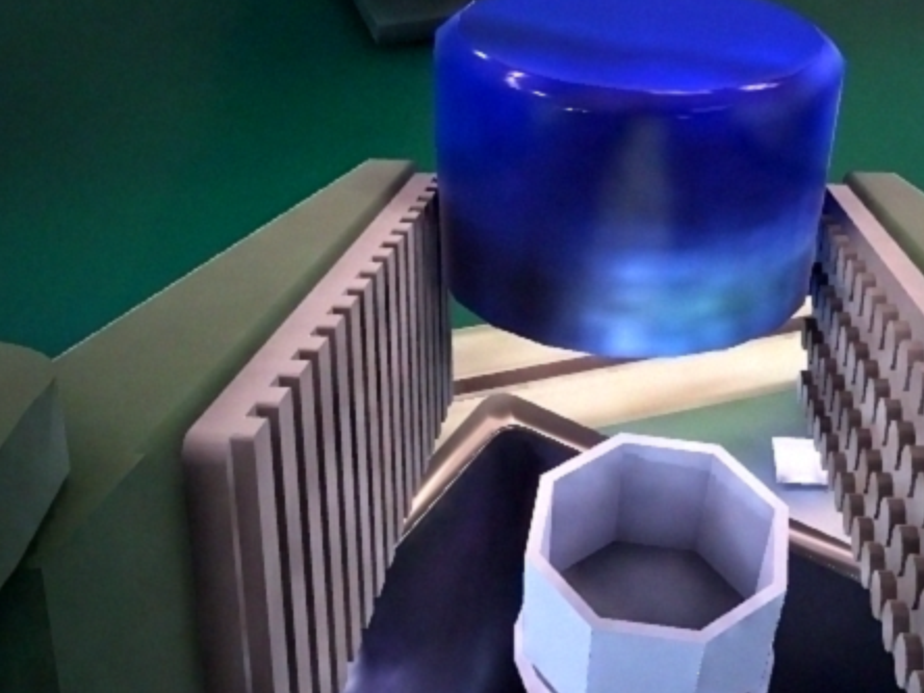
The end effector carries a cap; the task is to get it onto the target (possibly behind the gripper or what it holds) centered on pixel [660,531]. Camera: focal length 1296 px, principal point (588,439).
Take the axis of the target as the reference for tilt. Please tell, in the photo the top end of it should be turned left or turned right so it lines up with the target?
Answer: right
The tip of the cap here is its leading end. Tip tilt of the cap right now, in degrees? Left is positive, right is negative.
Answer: -2°
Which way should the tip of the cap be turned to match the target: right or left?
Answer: Left
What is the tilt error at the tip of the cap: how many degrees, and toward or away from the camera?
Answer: 12° toward the camera
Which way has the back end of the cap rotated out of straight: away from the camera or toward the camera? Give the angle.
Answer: Away from the camera, 12°
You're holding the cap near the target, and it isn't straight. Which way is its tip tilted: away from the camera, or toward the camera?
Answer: toward
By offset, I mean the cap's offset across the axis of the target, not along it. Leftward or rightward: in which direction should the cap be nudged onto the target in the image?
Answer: Rightward
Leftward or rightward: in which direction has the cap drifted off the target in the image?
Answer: Leftward
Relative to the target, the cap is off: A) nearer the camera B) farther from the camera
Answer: B
